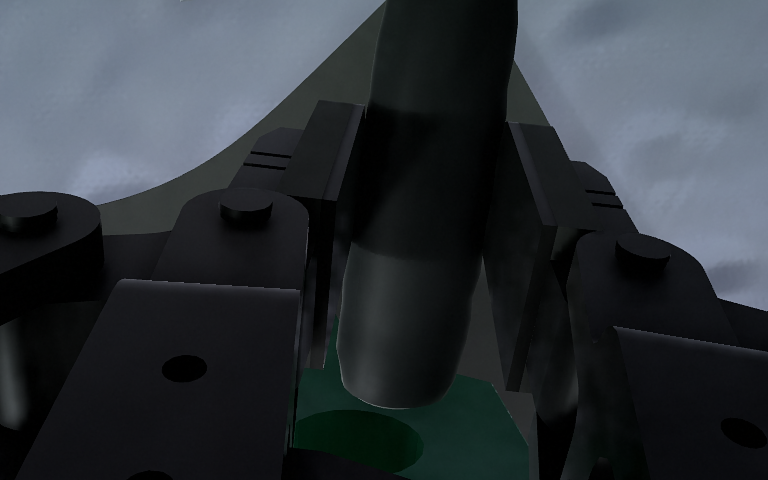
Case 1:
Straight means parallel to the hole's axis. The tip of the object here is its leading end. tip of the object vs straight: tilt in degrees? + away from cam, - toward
+5°

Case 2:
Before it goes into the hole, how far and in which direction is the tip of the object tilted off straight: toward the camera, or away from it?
5° away from the camera

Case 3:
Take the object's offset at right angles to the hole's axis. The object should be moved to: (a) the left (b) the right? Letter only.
a

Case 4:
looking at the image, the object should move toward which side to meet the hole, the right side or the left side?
the left side

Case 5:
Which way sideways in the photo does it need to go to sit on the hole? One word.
left

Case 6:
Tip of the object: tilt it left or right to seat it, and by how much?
Right by 3°

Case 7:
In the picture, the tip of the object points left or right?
left

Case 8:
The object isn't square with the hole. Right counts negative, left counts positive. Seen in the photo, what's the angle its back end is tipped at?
-3°

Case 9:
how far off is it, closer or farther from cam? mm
closer, 0.8 mm
